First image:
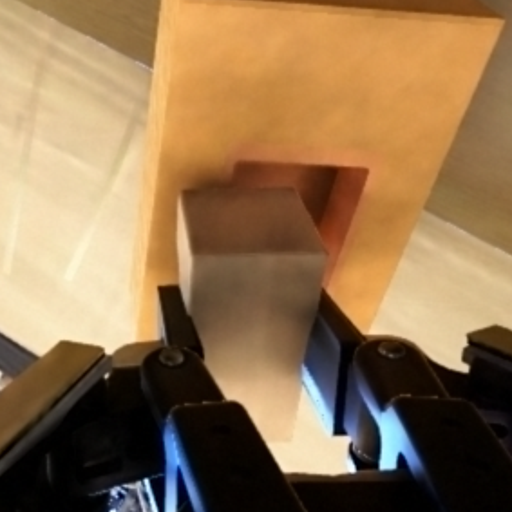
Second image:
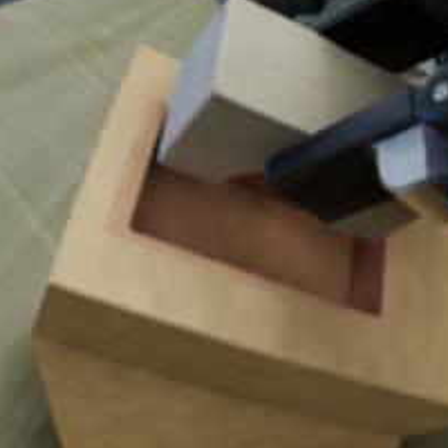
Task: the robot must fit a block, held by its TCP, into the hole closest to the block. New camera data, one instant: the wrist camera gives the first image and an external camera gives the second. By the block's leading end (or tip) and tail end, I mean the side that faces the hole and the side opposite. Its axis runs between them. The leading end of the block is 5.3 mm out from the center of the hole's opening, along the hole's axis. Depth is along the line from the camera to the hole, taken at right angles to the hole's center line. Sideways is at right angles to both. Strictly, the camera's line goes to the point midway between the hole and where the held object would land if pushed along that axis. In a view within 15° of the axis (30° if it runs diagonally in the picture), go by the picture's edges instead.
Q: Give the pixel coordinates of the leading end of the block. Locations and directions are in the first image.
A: (227, 284)
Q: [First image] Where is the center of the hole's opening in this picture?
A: (274, 265)
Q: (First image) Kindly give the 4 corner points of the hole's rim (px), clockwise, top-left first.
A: (235, 159), (371, 167), (305, 349), (195, 344)
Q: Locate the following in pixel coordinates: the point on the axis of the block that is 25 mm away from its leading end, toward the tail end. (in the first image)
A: (244, 348)
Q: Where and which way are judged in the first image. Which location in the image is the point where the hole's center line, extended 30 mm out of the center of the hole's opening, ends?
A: (299, 346)
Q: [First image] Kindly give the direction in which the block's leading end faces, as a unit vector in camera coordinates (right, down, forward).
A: [-0.03, -0.54, 0.84]
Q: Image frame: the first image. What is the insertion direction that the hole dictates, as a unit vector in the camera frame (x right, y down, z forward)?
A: [-0.01, -0.61, 0.79]
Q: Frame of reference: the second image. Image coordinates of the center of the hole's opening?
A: (273, 216)
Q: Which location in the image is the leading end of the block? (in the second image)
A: (279, 157)
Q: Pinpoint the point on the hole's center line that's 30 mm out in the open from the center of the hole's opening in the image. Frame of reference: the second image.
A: (338, 153)
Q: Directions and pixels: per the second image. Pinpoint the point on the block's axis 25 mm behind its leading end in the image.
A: (338, 104)
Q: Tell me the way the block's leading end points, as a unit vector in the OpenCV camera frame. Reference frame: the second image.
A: [-0.54, 0.39, 0.74]
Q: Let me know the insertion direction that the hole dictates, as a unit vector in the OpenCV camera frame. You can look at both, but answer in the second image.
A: [-0.48, 0.43, 0.77]
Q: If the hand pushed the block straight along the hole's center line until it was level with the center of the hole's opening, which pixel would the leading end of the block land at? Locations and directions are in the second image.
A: (270, 168)
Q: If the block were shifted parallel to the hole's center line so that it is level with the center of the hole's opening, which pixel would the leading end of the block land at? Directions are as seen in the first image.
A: (224, 271)
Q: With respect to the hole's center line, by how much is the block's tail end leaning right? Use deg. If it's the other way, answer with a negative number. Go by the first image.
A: 2
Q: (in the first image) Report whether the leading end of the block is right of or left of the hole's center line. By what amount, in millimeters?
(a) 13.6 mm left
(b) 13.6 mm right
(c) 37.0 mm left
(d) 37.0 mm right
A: a
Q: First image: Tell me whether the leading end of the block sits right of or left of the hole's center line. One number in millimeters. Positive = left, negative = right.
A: 13.6
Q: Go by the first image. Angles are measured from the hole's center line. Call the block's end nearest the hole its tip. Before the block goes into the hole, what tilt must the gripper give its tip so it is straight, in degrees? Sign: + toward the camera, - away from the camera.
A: +4°
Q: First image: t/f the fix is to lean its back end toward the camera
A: false
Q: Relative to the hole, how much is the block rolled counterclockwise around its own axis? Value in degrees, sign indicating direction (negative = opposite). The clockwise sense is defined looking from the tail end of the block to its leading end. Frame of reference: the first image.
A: 5
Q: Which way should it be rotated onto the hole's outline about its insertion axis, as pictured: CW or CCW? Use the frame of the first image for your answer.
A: CW
